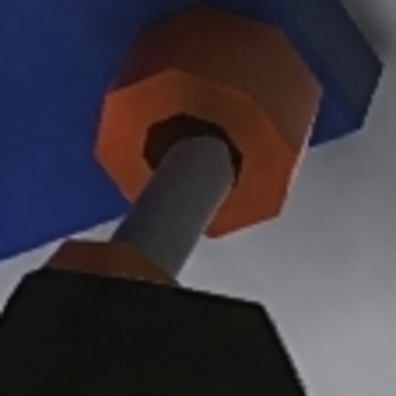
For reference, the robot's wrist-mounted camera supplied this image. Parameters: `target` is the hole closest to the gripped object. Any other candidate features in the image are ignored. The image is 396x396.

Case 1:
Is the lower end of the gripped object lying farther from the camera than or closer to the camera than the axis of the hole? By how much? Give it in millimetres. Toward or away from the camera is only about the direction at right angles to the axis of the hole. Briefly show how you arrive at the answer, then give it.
Leading end at [212, 149], hole at [192, 156]
Gap along the axis ≈ 2.8 mm
Pushed straight in, it lands at [219, 132]
Its miss has a component of 33.0 px closer to the camera
Scale that way ≈ 7.59 px/mm
Offset = 33.0 / 7.59 = 4.3 mm
Answer: 4.3 mm closer

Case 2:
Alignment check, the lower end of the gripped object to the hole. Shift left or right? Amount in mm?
1.5 mm left

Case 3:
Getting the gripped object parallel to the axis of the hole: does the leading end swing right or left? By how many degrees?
5° left

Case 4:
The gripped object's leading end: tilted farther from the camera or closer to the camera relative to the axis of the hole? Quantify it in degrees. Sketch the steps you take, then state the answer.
If it were straight, the gripped object would be seen about 41° from end-on
It's seen about 35° from end-on
Its back end leans 41 - 35 = 6° closer to the camera, so its leading end points farther from the camera
Answer: 6° farther

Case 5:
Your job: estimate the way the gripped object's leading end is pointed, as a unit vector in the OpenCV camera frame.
[0.34, -0.48, 0.81]

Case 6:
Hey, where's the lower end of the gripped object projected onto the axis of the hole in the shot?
[184, 173]

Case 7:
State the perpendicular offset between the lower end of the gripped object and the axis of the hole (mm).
4.6
